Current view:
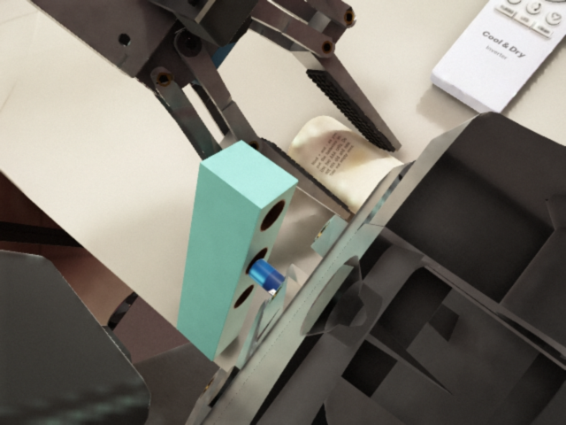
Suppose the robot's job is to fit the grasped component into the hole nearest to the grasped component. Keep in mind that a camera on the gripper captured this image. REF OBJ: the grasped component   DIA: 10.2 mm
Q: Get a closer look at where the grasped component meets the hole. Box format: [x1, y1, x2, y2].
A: [190, 200, 290, 300]
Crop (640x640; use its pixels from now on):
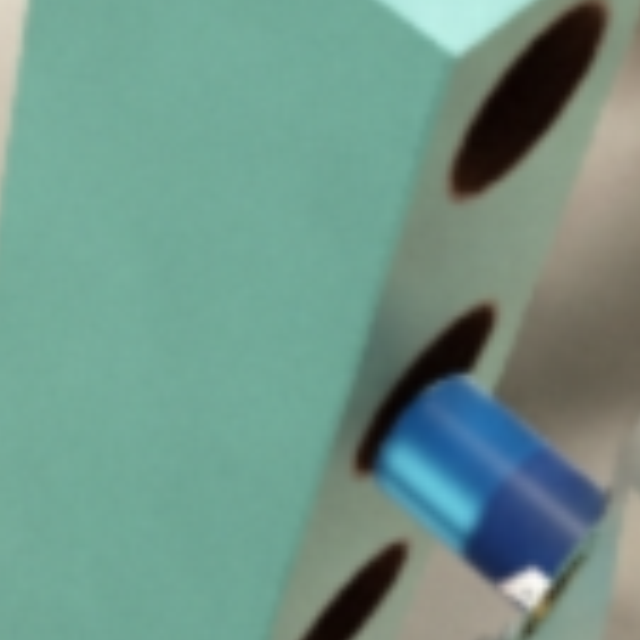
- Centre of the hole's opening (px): (426, 389)
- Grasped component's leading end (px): (417, 426)
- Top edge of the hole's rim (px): (492, 307)
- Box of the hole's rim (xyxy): [357, 305, 493, 472]
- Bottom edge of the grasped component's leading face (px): (371, 481)
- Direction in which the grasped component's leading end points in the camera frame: [-0.75, -0.56, 0.35]
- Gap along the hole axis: 3.0 mm
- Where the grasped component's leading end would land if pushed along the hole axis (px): (386, 401)
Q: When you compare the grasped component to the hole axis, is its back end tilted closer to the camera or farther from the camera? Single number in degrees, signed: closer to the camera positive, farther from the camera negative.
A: 5
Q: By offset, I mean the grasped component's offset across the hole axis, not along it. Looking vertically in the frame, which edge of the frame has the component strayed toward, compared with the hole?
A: The bottom edge
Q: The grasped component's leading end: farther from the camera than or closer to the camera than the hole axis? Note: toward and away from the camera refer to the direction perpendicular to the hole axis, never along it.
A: Closer
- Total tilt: 5°
